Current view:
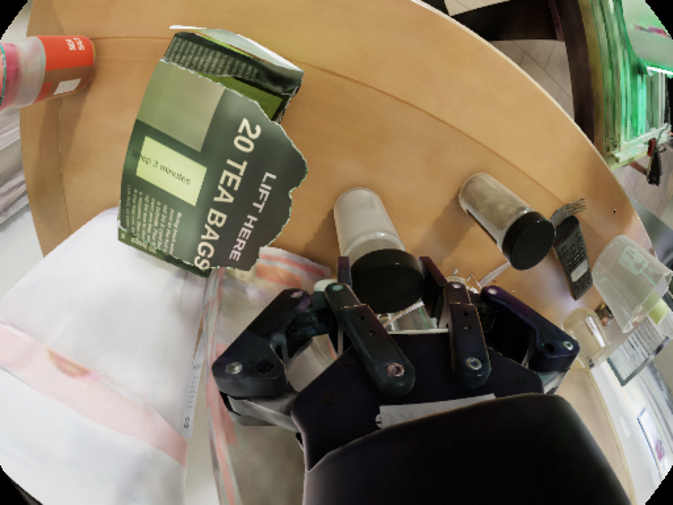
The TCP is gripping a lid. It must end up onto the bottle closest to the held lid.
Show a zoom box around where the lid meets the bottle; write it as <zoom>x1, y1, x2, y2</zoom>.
<zoom>290, 210, 430, 350</zoom>
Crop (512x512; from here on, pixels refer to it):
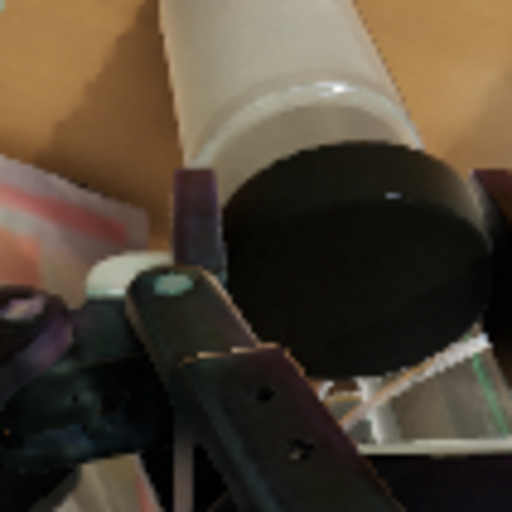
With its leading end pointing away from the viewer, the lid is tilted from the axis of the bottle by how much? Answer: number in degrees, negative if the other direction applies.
-3
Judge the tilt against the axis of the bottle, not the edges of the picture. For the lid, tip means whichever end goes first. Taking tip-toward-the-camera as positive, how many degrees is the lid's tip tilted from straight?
3 degrees
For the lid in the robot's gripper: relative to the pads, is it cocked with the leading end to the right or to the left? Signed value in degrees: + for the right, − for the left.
1
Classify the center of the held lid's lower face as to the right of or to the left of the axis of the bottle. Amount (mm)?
Right, 3.2 mm
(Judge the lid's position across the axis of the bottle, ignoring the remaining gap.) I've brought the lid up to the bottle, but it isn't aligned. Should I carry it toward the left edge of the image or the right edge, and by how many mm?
The left edge, 3.2 mm
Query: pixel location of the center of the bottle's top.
[311, 190]
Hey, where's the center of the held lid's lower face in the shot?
[348, 243]
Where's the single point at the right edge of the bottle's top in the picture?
[426, 152]
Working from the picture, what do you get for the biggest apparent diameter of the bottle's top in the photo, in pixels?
240 px
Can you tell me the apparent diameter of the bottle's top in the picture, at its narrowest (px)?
183 px
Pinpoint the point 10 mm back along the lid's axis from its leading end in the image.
[354, 289]
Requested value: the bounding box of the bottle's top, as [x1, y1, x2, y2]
[192, 89, 426, 278]
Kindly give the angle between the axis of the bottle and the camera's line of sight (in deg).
40 degrees
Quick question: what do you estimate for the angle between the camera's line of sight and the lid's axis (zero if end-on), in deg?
47 degrees
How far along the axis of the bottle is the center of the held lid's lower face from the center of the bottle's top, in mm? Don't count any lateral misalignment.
15.7 mm
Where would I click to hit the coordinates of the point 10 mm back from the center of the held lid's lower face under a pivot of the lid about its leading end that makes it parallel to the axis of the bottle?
[362, 284]
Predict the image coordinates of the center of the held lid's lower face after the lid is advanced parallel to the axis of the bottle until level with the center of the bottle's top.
[328, 184]
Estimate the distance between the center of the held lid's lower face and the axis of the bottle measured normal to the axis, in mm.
3.2 mm
